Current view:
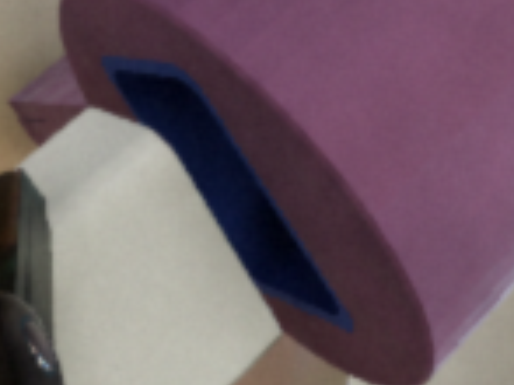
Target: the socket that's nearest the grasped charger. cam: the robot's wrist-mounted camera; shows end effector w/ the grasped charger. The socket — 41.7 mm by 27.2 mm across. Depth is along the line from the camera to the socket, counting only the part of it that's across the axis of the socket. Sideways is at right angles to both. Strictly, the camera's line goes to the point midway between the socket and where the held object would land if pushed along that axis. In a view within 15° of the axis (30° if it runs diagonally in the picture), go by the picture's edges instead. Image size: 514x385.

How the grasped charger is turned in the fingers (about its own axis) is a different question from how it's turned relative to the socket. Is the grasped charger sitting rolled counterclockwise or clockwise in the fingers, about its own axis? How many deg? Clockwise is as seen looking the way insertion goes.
clockwise, 2°
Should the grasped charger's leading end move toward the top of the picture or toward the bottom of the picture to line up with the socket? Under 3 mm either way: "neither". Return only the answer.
neither
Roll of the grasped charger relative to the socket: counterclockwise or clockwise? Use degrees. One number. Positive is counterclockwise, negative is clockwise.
-6
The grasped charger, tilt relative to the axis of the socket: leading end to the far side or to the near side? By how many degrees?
0°
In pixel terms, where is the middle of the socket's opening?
(221, 188)
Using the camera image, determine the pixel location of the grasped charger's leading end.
(187, 217)
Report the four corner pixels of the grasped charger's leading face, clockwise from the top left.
(85, 100), (162, 129), (296, 343), (207, 288)
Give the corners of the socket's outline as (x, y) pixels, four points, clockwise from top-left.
(106, 68), (188, 78), (351, 322), (249, 277)
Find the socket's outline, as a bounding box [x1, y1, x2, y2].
[106, 68, 351, 322]
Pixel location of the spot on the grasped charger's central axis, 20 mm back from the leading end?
(80, 313)
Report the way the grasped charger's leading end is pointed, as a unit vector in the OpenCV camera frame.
[0.75, -0.58, 0.31]
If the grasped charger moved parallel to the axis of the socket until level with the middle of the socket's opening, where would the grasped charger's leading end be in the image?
(220, 187)
